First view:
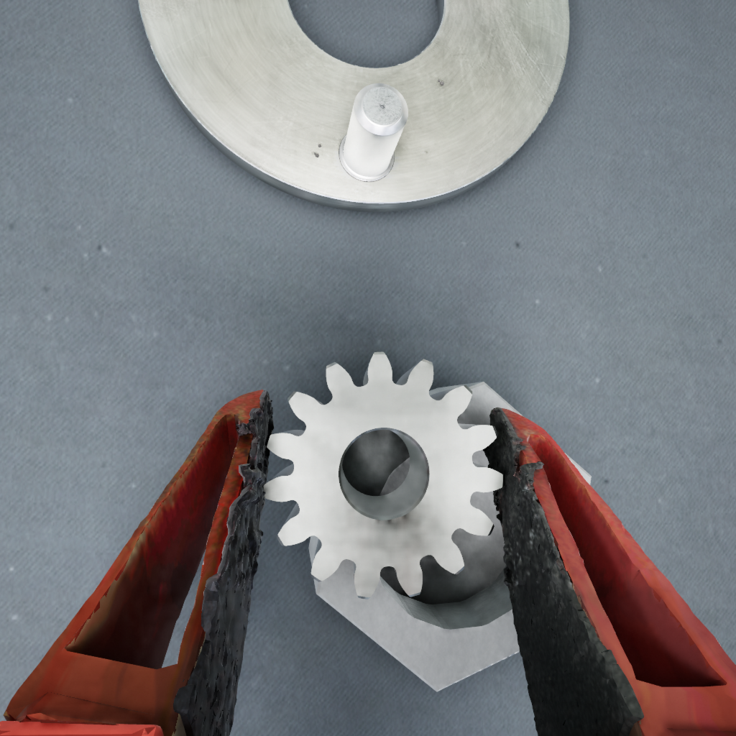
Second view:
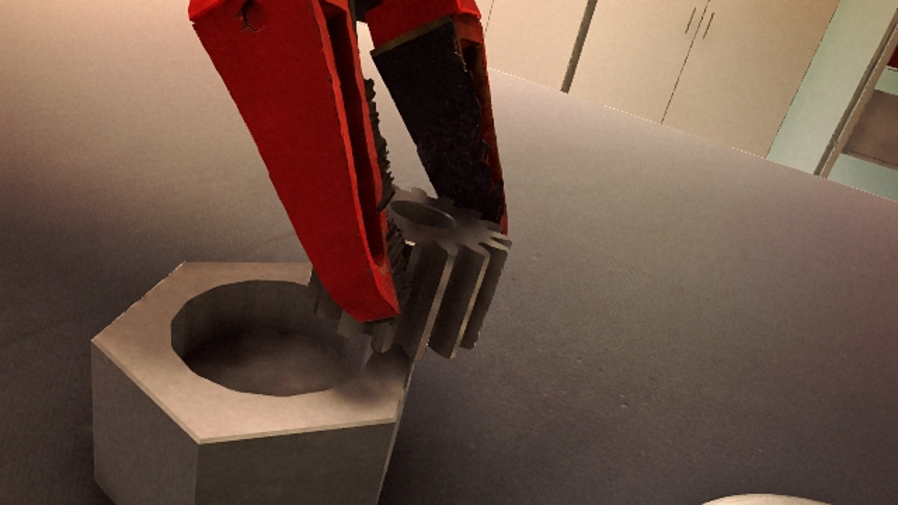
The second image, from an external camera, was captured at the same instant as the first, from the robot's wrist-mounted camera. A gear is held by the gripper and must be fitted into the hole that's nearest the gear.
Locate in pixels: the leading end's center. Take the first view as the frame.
(375, 461)
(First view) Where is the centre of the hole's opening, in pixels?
(461, 532)
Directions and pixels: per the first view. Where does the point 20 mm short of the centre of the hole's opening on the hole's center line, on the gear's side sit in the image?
(496, 556)
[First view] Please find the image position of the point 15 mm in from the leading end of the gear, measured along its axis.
(380, 467)
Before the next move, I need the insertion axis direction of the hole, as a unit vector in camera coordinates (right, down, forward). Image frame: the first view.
[-0.16, 0.08, 0.98]
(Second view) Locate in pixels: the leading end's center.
(394, 310)
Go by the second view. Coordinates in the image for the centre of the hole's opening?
(276, 330)
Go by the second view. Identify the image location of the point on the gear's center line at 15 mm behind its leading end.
(411, 254)
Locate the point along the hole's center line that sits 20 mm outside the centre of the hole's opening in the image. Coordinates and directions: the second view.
(287, 252)
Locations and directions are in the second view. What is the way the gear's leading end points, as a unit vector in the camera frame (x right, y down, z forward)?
[-0.29, 0.90, 0.33]
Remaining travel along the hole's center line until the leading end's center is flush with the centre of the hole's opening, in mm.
4.2 mm
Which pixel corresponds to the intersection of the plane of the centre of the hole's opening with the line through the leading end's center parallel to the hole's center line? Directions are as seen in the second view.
(391, 325)
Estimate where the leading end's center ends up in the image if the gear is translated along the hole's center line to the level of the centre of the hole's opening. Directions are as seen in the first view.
(372, 459)
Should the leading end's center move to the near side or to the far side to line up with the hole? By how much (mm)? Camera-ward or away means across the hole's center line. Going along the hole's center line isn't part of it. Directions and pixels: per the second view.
9.5 mm to the near side
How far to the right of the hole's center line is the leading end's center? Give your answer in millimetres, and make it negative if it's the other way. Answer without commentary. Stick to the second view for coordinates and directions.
+25.6
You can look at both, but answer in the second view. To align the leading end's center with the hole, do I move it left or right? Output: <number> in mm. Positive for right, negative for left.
-25.6
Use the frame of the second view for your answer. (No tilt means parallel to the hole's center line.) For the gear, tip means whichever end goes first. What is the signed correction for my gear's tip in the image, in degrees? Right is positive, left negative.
4°
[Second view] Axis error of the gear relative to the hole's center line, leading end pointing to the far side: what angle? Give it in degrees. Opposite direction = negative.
-5
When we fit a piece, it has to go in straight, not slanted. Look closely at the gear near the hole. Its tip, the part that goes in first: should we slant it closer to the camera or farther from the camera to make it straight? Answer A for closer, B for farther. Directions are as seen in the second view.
B
